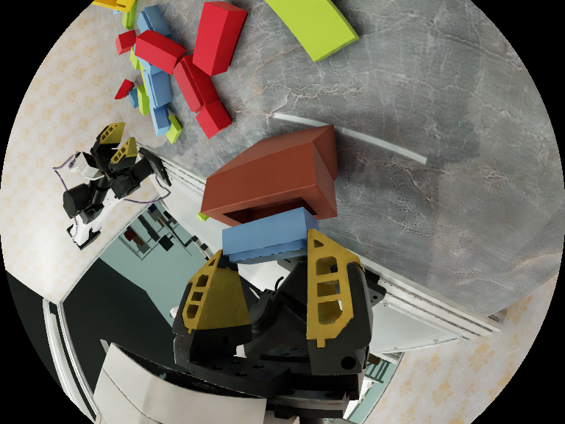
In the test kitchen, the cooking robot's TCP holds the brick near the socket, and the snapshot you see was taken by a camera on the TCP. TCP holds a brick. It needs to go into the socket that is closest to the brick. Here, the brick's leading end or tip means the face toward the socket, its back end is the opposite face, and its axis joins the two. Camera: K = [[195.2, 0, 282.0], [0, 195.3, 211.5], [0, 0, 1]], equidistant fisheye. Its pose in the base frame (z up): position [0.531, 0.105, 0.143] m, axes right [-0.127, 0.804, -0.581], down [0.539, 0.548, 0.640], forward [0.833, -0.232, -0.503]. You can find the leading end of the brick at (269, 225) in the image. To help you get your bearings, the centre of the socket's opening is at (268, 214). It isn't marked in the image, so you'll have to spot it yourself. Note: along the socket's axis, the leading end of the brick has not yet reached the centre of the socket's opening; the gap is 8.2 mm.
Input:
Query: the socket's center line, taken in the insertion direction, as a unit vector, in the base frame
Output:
[-0.18, -0.59, -0.79]
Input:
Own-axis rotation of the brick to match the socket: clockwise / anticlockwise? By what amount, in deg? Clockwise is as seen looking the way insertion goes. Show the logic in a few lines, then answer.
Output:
Across its leading end, its midline runs from (234, 234) to (311, 213)
Matched to the socket, that would run from (235, 234) to (310, 213)
So it's rolled about 2° clockwise
Final answer: anticlockwise, 2°
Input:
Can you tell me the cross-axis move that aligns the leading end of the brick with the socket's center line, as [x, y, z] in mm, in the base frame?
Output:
[-0.2, -0.4, 0.4]
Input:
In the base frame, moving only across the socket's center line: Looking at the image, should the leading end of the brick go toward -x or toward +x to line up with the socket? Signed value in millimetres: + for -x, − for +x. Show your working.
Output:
Move to the right ≈ -0.6 mm, along [-0.05, 0.81, -0.59]
Move away from the viewer ≈ -0.3 mm, along [0.98, -0.07, -0.18]
x: -0.6 × -0.05 + -0.3 × 0.98 = -0.3 mm
Final answer: 0.3
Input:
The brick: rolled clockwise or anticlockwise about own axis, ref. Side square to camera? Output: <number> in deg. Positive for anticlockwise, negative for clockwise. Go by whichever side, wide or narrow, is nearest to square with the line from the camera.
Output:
27
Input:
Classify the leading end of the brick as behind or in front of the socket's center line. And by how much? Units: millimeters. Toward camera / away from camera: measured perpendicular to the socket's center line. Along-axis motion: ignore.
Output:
behind, 0.3 mm
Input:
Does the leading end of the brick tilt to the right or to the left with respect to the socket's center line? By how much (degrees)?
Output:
left, 7°
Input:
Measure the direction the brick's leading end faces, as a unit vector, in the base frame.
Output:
[-0.18, -0.68, -0.71]
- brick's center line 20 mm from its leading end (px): (272, 252)
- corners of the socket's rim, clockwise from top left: (221, 214), (301, 196), (317, 214), (247, 226)
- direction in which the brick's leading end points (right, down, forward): [-0.12, -0.92, 0.37]
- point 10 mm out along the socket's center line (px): (268, 227)
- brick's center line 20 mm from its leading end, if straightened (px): (268, 252)
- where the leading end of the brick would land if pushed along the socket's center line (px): (269, 214)
